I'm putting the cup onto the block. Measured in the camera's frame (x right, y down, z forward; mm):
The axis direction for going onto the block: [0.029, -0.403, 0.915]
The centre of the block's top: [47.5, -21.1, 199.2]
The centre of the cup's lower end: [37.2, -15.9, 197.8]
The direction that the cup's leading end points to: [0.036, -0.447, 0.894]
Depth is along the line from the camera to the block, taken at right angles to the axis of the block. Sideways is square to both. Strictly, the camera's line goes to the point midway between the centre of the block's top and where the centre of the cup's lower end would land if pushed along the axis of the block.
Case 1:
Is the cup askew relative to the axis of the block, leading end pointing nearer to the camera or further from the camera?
nearer
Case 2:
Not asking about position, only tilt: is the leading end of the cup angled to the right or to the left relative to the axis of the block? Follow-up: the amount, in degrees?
right, 2°
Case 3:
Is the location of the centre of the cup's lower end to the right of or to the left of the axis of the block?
left
